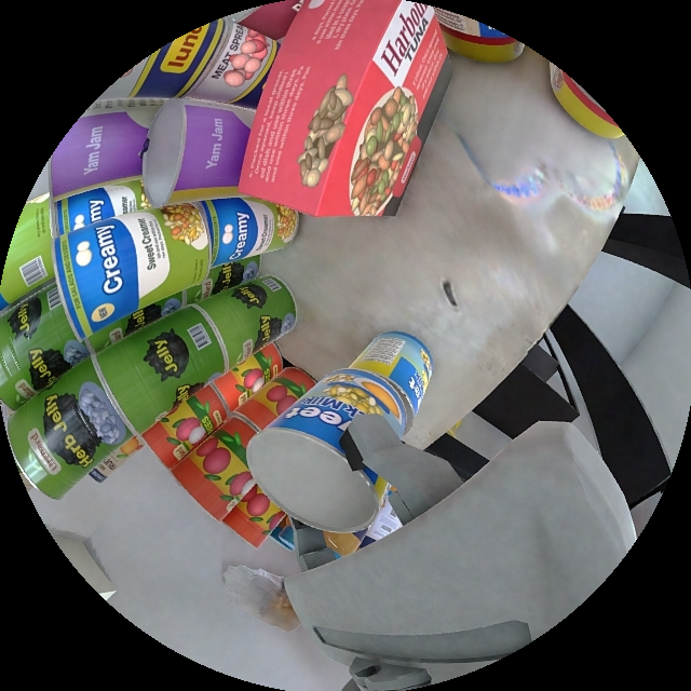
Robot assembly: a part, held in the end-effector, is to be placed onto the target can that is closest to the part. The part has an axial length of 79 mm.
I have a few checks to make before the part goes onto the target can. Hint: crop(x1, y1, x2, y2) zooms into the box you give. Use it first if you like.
crop(250, 270, 490, 510)
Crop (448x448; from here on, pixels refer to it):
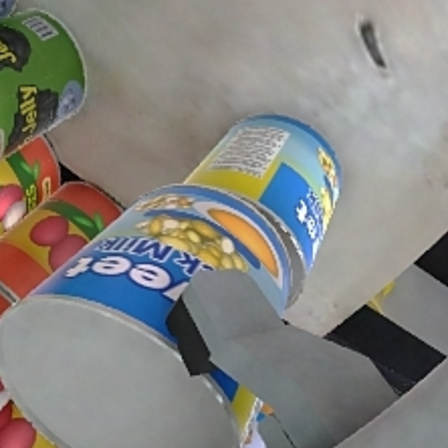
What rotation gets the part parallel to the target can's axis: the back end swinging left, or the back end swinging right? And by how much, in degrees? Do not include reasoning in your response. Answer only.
1.7° left
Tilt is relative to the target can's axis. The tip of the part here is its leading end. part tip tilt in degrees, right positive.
-1.7
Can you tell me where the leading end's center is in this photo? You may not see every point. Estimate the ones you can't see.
(198, 270)
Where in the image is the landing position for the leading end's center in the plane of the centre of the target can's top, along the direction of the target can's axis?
(220, 239)
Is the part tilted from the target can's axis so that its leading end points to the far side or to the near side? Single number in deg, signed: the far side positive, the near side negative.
15.2
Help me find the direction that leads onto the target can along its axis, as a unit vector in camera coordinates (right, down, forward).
[0.48, -0.45, 0.75]
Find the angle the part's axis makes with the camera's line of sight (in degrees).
36.9
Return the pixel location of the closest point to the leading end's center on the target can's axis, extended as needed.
(203, 291)
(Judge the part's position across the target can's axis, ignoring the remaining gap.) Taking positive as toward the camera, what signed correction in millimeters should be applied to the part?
-10.0 mm
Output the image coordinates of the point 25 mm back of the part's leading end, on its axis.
(175, 306)
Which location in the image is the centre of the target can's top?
(224, 260)
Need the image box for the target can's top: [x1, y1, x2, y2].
[151, 188, 305, 318]
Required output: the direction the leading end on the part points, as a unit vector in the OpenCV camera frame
[0.36, -0.26, 0.89]
